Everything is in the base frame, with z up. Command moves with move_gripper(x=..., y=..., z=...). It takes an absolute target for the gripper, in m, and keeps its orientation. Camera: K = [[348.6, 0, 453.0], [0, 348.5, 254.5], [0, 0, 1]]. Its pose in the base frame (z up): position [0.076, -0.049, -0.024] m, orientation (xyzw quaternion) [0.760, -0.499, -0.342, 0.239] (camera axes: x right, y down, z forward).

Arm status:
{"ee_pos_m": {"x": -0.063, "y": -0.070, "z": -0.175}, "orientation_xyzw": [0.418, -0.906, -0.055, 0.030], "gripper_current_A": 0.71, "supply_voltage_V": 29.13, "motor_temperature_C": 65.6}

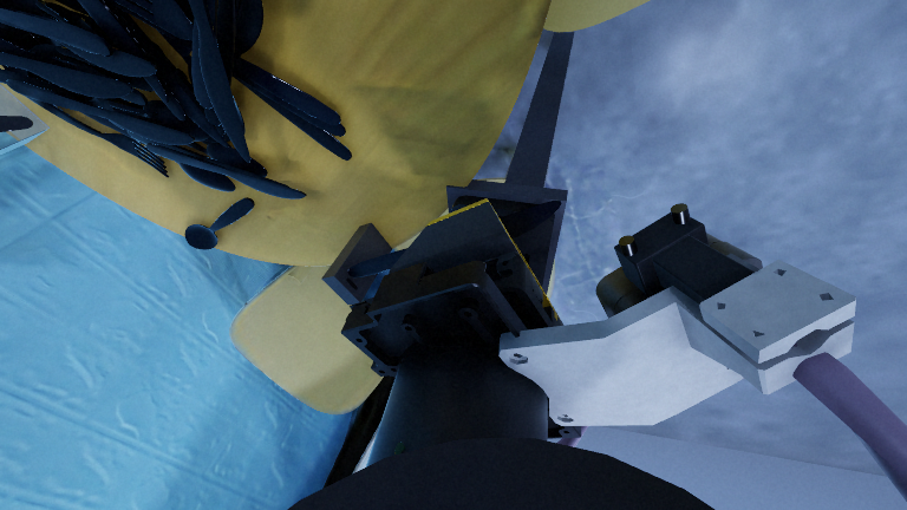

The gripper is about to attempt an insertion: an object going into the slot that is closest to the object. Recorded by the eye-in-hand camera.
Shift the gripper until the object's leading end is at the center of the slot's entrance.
move_gripper(x=-0.068, y=-0.074, z=-0.170)
